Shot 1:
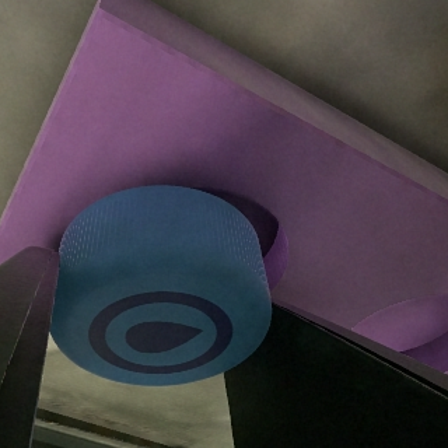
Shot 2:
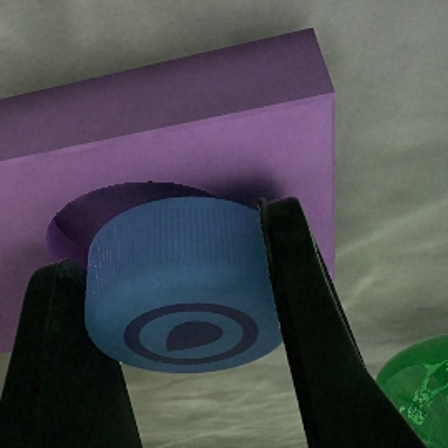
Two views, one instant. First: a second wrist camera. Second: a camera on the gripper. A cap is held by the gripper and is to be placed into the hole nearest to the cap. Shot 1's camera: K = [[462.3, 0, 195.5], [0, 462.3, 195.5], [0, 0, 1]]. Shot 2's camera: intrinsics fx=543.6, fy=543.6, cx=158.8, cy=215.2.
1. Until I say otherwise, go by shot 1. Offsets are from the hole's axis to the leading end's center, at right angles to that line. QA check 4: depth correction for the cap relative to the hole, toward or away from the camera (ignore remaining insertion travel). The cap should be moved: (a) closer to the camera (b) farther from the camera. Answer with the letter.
b

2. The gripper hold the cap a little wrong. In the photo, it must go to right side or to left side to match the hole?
Right side
